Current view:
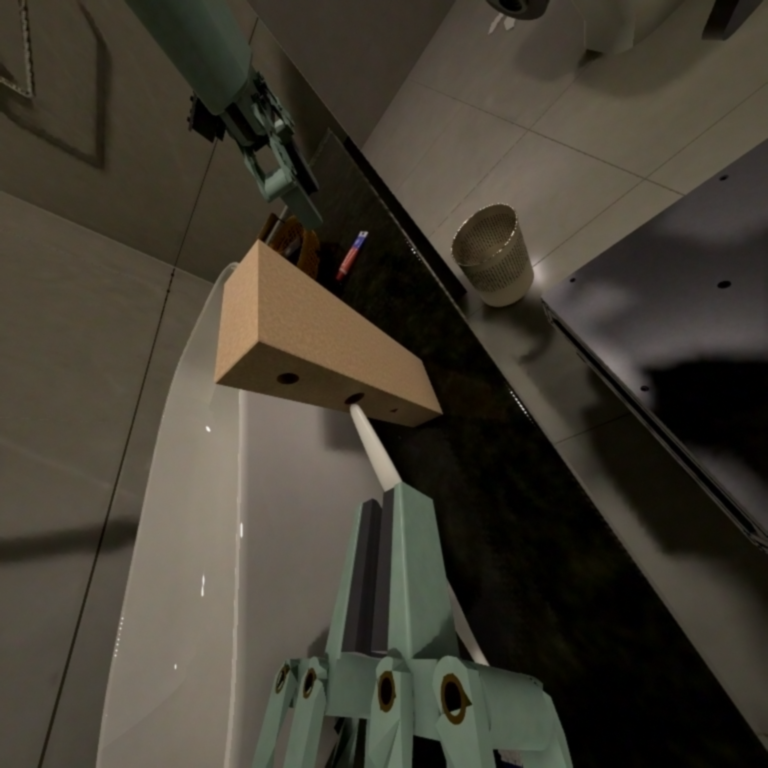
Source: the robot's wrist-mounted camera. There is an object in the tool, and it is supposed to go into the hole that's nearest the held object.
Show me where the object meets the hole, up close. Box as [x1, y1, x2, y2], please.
[330, 370, 440, 480]
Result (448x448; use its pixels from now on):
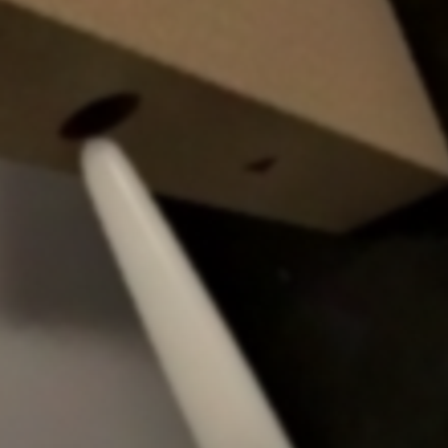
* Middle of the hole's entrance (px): [99, 117]
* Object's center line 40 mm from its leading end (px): [225, 411]
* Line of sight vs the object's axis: 79 degrees
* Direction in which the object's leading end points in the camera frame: [-0.46, -0.86, 0.21]
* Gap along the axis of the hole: 0.0010 m
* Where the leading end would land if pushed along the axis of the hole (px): [90, 133]
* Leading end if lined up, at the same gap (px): [100, 123]

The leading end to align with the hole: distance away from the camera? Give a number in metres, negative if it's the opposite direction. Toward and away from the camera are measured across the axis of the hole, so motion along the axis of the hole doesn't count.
-0.0046

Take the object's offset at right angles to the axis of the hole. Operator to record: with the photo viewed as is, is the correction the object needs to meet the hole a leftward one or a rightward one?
Rightward

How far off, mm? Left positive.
1.7 mm

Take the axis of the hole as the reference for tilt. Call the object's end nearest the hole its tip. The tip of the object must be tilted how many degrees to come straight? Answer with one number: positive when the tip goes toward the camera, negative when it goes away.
-13°
